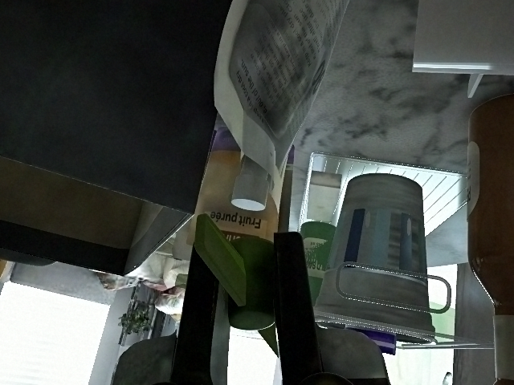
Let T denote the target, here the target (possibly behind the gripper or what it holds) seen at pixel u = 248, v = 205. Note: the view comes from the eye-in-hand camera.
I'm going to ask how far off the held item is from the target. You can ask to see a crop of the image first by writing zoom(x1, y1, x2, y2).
zoom(160, 160, 340, 340)
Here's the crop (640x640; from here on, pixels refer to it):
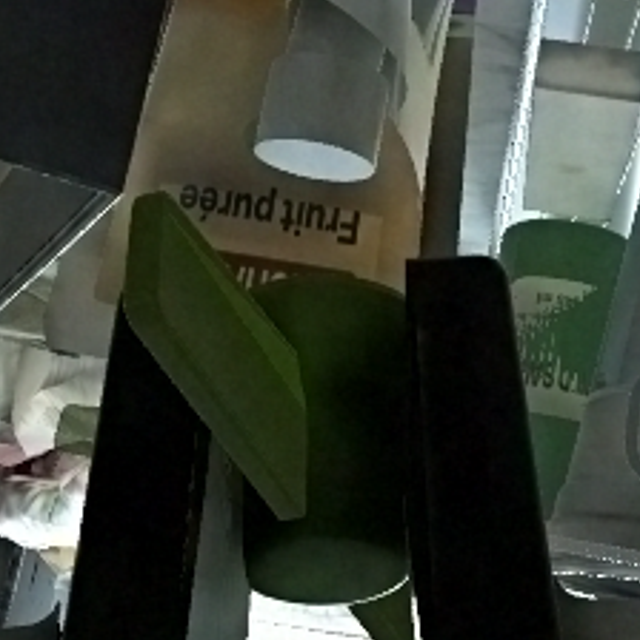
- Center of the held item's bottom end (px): (319, 321)
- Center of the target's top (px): (314, 161)
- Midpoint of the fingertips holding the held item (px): (317, 361)
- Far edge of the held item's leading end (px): (313, 380)
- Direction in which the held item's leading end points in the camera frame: [-0.02, -0.76, 0.65]
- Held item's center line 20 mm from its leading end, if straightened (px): (268, 588)
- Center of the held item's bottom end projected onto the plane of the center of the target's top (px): (348, 165)
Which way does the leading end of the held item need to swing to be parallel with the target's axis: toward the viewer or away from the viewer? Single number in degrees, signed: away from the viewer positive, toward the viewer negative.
-22.3
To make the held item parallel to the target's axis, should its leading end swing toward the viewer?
Yes
